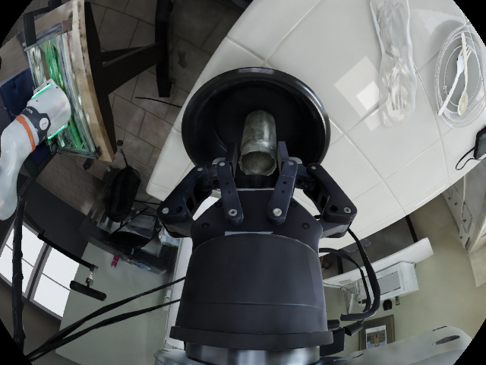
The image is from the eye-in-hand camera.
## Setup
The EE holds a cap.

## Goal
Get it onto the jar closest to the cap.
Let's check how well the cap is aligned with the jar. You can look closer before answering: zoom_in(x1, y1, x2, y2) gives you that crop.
zoom_in(180, 120, 290, 230)
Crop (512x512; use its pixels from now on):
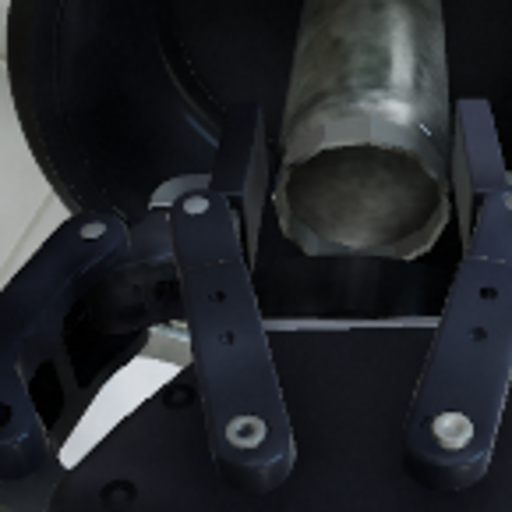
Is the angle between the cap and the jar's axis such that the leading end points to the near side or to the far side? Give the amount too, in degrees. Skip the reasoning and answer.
26° to the near side
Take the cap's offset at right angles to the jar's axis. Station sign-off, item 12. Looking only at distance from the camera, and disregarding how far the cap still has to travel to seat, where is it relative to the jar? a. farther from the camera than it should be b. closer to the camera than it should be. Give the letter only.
b
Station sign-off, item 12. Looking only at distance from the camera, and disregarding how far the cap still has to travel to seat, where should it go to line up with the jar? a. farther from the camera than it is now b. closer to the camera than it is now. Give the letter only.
a
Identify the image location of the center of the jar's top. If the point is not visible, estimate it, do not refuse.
(361, 208)
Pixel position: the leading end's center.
(358, 290)
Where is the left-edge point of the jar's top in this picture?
(273, 203)
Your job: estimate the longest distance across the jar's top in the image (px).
175
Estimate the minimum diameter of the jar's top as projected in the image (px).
131
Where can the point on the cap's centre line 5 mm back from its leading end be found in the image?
(356, 315)
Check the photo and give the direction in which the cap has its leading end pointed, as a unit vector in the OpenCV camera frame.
[0.07, -0.96, 0.28]
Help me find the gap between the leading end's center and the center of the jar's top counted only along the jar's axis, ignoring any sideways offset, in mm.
25.7
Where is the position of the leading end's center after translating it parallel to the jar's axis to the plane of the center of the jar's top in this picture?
(363, 203)
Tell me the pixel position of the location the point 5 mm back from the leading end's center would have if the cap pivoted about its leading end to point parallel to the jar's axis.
(357, 309)
